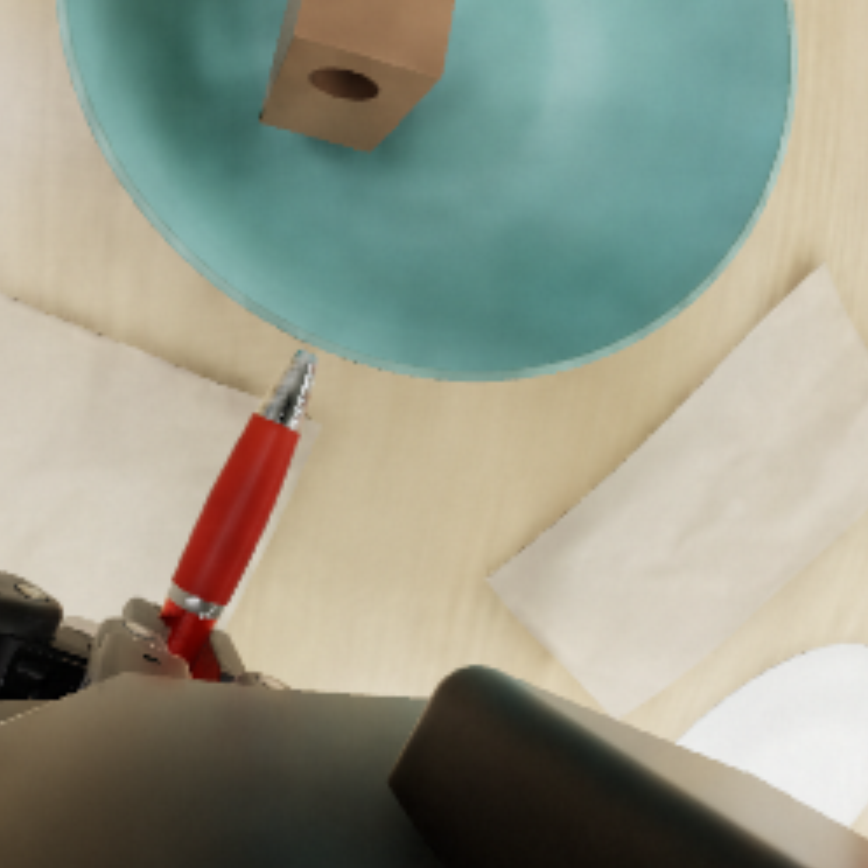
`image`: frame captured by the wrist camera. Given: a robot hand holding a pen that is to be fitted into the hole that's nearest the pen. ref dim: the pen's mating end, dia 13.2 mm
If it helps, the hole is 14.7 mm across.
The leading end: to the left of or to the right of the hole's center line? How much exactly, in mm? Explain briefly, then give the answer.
Leading end at (309, 352), hole at (344, 84)
Gap along the axis ≈ 55.2 mm
Pushed straight in, it lands at (364, 95)
Its miss has a component of 22.6 px to the right
Scale that way ≈ 4.9 px/mm
Offset = 22.6 / 4.9 = 4.6 mm
=> 4.6 mm right

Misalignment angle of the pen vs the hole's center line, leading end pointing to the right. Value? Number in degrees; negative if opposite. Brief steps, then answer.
Leading end at (309, 352)
50 mm back along its center line: (204, 581)
If it were straight, that would be at (250, 598)
The difference has a component of 48.5 px to the left
At about 5.01 px/mm, that's 48.5 / 5.01 = 9.7 mm
Its tail end leans asin(9.7 / 50) = 11° that way, so its leading end points to the right
=> +11

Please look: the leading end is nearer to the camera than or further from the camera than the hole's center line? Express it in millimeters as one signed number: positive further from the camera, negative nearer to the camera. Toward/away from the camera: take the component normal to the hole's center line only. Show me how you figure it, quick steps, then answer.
Leading end at (309, 352), hole at (344, 84)
Gap along the axis ≈ 55.2 mm
Pushed straight in, it lands at (364, 95)
Its miss has a component of 5.9 px further from the camera
Scale that way ≈ 1.93 px/mm
Offset = 5.9 / 1.93 = 3.1 mm
=> +3.1
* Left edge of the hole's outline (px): (308, 77)
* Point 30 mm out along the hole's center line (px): (314, 220)
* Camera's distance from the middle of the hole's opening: 16.7 cm
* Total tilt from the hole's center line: 11 deg
